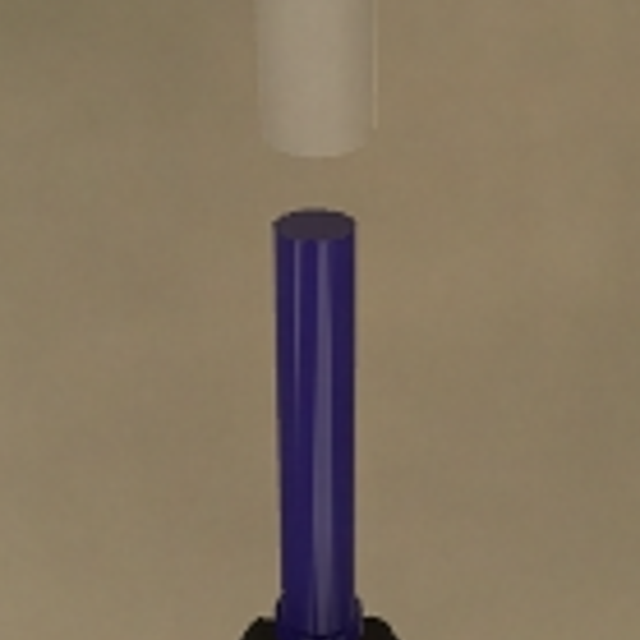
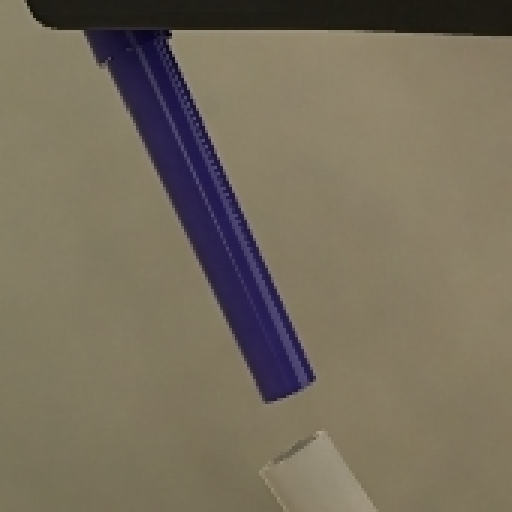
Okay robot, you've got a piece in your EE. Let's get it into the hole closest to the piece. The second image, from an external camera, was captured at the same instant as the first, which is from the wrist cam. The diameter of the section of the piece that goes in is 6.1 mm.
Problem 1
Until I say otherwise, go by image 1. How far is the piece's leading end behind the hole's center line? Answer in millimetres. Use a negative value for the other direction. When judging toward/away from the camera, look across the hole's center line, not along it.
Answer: -4
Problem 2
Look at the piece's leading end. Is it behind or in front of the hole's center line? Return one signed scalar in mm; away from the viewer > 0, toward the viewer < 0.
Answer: -4
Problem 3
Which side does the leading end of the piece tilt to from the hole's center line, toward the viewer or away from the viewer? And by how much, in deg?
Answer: Away, 11 deg
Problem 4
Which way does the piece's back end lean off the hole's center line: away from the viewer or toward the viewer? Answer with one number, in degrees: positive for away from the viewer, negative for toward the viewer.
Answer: -11
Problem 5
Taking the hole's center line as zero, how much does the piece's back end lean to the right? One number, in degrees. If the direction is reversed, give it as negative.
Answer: -1
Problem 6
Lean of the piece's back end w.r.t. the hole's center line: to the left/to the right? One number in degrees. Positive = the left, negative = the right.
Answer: 1
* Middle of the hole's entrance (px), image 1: (318, 128)
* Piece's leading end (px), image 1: (314, 224)
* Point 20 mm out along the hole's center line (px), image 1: (321, 344)
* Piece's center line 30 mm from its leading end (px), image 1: (317, 553)
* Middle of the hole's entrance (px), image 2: (292, 451)
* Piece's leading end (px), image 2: (289, 390)
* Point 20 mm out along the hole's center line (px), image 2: (186, 290)
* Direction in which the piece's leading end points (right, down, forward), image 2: [0.39, 0.89, 0.25]
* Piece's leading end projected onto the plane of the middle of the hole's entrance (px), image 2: (319, 435)
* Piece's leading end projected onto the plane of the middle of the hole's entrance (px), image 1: (313, 156)
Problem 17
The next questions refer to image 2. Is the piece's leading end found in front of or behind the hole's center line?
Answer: In front
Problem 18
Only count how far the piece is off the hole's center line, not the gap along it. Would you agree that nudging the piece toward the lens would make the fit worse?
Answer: Yes
